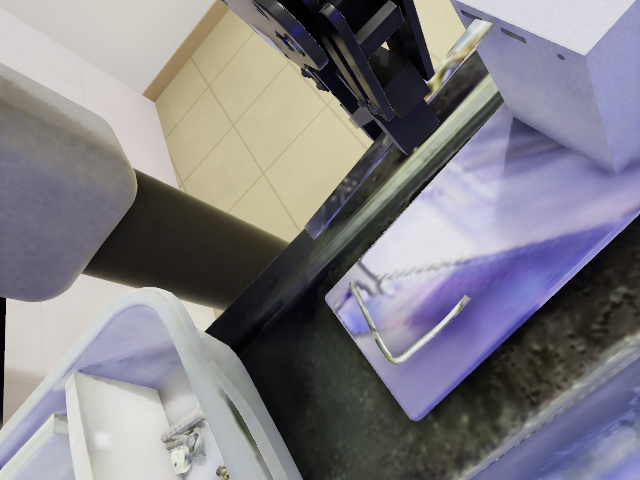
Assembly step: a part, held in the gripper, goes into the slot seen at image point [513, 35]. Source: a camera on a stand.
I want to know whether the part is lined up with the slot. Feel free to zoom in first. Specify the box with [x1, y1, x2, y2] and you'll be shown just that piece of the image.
[390, 0, 540, 150]
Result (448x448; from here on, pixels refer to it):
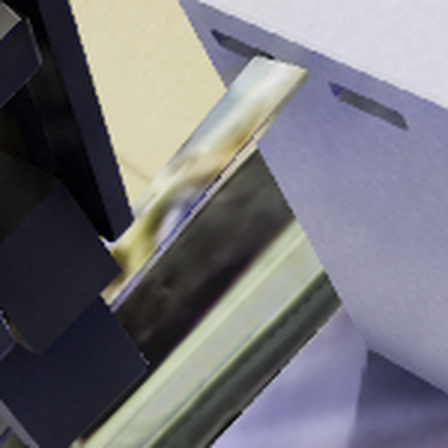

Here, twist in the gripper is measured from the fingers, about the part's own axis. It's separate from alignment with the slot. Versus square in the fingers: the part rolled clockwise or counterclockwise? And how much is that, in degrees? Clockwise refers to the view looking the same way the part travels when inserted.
counterclockwise, 0.5 deg

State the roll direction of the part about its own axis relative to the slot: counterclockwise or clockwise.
counterclockwise
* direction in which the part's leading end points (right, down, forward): [0.63, -0.75, -0.19]
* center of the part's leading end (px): x=283, y=64

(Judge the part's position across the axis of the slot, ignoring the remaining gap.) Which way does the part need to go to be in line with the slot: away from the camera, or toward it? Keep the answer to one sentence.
It needs to go toward the camera.

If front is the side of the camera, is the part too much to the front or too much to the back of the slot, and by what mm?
Too much to the back, 4.0 mm.
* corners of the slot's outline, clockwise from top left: x=326, y=79, x=402, y=113, x=410, y=132, x=335, y=98

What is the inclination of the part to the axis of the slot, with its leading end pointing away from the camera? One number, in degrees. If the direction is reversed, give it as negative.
0.2
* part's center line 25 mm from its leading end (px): x=131, y=248
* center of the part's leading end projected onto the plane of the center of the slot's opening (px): x=290, y=56
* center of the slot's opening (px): x=367, y=105
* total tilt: 0.7 deg
